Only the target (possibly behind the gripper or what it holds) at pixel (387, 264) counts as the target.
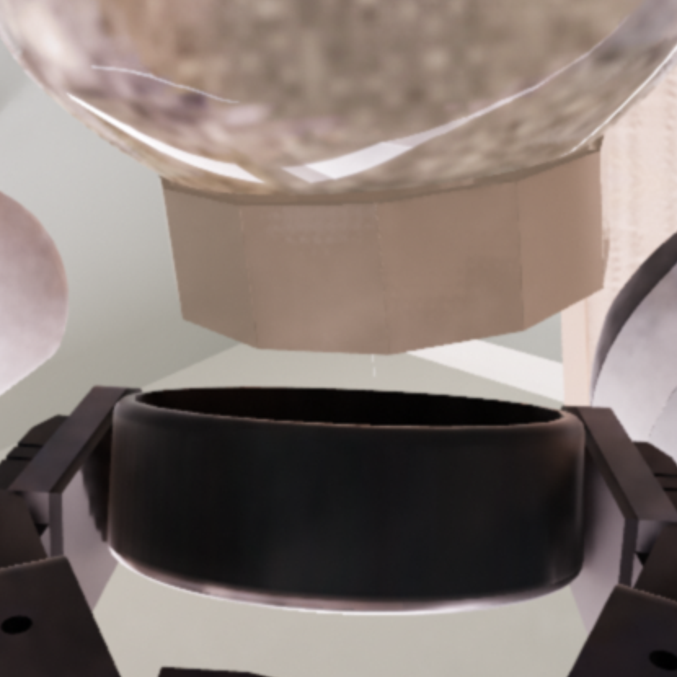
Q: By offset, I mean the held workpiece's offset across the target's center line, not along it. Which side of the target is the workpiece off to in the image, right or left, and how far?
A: Left, 7.5 mm
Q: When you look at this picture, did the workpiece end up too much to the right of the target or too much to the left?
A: left
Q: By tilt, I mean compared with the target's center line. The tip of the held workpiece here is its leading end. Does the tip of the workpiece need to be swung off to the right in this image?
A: No.
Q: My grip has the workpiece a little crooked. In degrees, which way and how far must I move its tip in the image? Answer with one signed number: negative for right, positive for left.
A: 7°
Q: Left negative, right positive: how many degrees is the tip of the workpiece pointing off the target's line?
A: 7°
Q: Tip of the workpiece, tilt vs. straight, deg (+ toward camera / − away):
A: -23°
